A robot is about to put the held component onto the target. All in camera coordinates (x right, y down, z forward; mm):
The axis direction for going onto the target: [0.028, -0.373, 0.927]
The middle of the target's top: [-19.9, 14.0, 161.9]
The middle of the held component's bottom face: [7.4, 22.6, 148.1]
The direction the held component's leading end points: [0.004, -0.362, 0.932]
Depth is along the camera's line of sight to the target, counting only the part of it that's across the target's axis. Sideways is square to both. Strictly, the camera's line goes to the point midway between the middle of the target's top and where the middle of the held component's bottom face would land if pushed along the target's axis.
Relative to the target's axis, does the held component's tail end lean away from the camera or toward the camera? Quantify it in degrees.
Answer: toward, 1°

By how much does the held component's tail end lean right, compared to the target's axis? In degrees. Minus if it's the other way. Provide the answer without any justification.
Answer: 1

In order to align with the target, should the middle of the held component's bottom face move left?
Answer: yes
